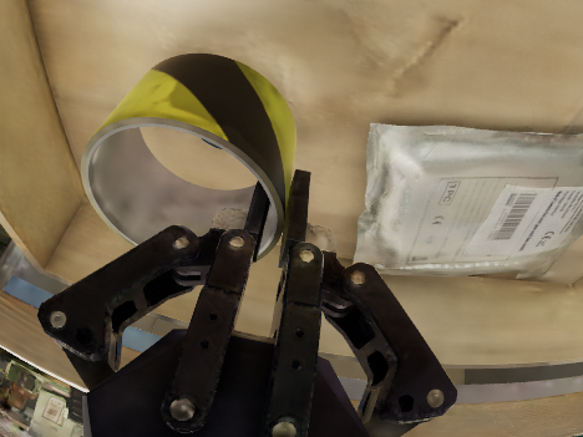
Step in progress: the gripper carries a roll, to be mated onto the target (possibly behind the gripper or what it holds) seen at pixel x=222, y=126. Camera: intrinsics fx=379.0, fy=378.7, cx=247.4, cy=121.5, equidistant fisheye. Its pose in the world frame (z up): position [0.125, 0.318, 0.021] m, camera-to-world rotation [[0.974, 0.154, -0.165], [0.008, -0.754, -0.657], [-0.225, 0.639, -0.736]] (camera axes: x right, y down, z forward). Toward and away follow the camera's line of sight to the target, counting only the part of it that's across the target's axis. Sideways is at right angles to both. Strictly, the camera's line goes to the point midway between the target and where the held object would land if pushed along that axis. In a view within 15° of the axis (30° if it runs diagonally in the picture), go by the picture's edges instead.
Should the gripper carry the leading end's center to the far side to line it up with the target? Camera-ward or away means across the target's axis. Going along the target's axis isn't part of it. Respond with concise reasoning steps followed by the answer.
Leading end at (209,132), target at (222,126)
Gap along the axis ≈ 10.6 mm
Pushed straight on, it lands at (215,119)
Its miss has a component of 4.4 px to the near side
Scale that way ≈ 1.37 px/mm
Offset = 4.4 / 1.37 = 3.2 mm
Answer: yes
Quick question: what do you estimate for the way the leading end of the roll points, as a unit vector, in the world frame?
[-0.04, -0.12, -0.99]
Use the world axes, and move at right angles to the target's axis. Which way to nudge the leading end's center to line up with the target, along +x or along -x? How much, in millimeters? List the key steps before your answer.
Move right ≈ 4.8 mm, along [0.94, -0.34, 0.00]
Move to the far side ≈ 3.2 mm, along [-0.34, -0.94, 0.00]
x: 4.8 × 0.94 + 3.2 × -0.34 = 3.4 mm
Answer: +x, 3.4 mm
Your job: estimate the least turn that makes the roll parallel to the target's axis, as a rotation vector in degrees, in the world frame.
[7, -2, 0]
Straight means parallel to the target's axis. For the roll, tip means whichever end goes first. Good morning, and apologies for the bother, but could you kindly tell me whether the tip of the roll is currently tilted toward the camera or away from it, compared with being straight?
Away
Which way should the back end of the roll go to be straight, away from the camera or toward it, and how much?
Away from the camera, 7 degrees.
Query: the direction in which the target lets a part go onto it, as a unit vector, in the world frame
[0.00, 0.00, -1.00]
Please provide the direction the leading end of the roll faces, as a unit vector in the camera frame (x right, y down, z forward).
[0.18, -0.55, 0.81]
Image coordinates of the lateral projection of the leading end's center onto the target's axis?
(216,140)
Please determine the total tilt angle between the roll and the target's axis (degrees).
7°
